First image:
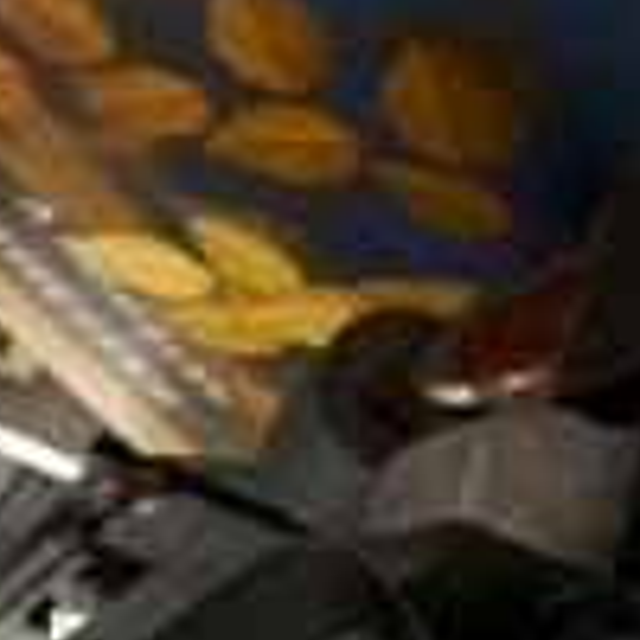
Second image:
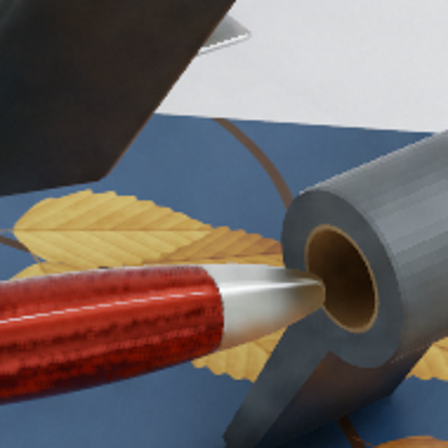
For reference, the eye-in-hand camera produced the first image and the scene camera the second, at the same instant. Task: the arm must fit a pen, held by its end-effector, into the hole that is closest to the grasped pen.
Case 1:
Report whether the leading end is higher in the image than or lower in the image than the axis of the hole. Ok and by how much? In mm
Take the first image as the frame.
1.1 mm higher

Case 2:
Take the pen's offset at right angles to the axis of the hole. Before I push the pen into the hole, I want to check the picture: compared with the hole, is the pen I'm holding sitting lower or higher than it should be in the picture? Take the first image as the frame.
higher

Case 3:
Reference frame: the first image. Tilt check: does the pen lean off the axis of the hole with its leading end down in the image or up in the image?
Up

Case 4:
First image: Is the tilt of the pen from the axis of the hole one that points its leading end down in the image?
No

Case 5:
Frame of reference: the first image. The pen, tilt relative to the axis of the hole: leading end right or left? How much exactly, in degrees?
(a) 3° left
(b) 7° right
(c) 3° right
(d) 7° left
d

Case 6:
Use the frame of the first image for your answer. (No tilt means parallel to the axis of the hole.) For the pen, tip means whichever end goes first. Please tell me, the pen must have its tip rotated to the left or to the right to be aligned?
To the right.

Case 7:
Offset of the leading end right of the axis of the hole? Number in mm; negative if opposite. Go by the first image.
1.8

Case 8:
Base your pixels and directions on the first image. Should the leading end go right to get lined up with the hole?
No
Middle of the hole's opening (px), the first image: (409, 393)
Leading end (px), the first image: (430, 380)
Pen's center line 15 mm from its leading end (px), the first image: (492, 357)
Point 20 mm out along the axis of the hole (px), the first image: (472, 327)
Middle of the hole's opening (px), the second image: (341, 279)
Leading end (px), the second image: (318, 290)
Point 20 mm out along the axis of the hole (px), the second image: (201, 340)
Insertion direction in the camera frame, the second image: [0.79, -0.35, 0.50]
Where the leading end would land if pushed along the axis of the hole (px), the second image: (332, 284)
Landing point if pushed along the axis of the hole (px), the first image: (424, 386)

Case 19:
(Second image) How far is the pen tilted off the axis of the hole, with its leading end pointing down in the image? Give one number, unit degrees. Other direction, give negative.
12

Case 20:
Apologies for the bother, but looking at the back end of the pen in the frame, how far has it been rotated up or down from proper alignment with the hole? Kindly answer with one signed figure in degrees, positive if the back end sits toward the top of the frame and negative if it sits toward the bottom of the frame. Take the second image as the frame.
+12°
